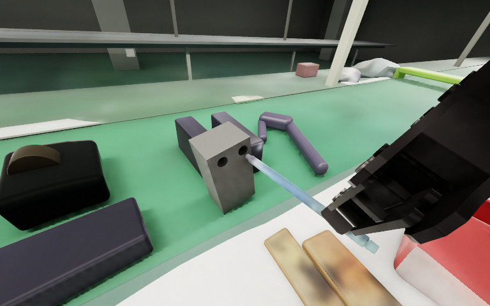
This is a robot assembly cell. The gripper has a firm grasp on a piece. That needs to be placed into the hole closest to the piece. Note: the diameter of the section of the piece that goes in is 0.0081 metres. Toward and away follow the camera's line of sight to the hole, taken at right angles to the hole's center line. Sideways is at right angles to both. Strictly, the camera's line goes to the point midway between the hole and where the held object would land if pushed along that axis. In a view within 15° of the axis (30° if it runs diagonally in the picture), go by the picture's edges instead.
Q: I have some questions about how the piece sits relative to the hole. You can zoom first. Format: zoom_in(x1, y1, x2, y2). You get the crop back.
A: zoom_in(170, 80, 270, 180)
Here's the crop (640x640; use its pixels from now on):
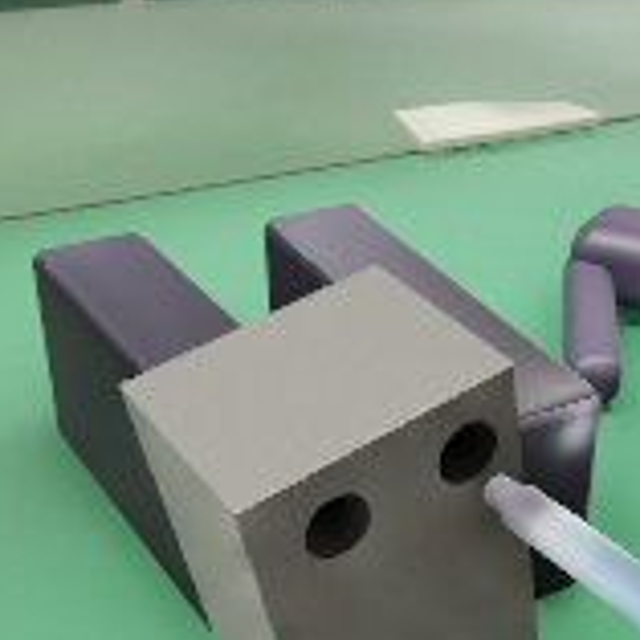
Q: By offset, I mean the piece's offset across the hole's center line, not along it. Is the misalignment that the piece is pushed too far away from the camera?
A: Yes
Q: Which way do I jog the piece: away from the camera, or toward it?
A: toward
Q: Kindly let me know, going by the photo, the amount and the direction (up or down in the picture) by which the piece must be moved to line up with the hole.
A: Up, 1.7 mm
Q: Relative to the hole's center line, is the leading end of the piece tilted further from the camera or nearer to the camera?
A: further
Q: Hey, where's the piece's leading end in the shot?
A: [496, 489]
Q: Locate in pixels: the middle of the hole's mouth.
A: [468, 452]
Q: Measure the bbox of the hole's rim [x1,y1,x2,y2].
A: [438, 421, 496, 483]
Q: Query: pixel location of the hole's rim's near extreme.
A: [449, 437]
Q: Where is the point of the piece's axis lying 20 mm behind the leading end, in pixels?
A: [570, 543]
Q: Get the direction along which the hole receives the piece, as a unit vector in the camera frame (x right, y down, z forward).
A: [-0.60, -0.50, 0.63]
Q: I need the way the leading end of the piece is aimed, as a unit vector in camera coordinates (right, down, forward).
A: [-0.59, -0.42, 0.69]
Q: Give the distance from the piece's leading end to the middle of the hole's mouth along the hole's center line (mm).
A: 4.4
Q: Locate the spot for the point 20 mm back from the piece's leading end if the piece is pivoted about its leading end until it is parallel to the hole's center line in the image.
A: [571, 552]
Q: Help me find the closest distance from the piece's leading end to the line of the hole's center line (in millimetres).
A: 7.2
